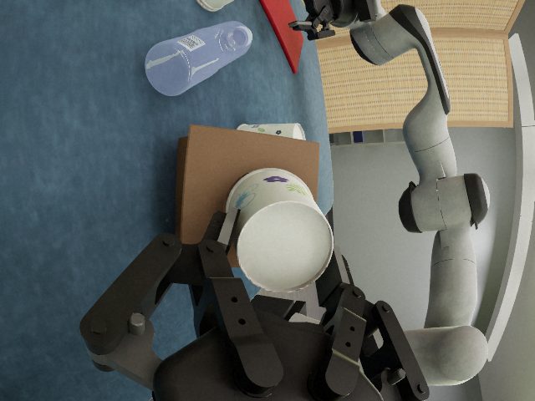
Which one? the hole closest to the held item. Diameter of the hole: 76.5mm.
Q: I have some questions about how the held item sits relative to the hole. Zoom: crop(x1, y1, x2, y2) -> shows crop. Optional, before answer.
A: crop(180, 110, 370, 300)
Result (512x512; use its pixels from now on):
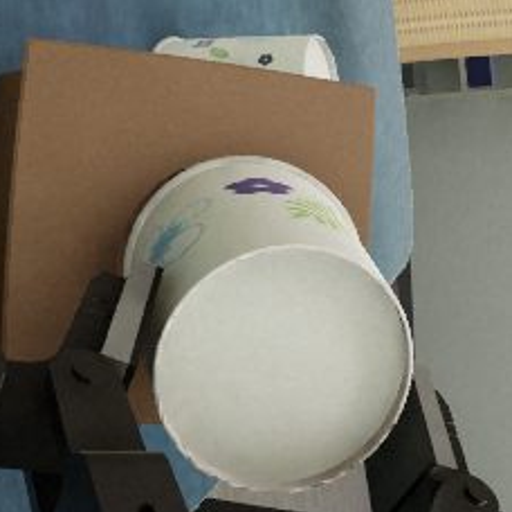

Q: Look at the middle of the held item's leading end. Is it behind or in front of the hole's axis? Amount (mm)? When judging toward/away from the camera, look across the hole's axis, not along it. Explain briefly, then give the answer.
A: Leading end at (244, 274), hole at (229, 272)
Gap along the axis ≈ 15.1 mm
Pushed straight in, it lands at (229, 272)
Its miss has a component of 0.6 px toward the viewer
Scale that way ≈ 2.84 px/mm
Offset = 0.6 / 2.84 = 0.2 mm
So: 0.2 mm in front

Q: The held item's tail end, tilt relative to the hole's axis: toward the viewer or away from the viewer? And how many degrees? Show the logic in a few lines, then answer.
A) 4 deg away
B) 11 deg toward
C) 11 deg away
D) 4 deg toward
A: Leading end at (244, 274)
50 mm back along its center line: (264, 322)
If it were straight, that would be at (310, 283)
The difference has a component of 36.7 px toward the viewer
At about 3.74 px/mm, that's 36.7 / 3.74 = 9.8 mm
Its tail end leans asin(9.8 / 50) = 11° that way, so its leading end points away from the viewer
So: B

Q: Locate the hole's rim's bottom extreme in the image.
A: (213, 385)

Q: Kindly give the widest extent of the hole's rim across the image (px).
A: 223

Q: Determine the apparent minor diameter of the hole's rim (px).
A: 215

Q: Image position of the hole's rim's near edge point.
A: (117, 256)

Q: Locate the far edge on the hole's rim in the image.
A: (331, 287)

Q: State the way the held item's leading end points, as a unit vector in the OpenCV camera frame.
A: [-0.09, -0.19, 0.98]

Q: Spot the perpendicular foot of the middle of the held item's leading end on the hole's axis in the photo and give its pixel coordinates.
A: (244, 274)
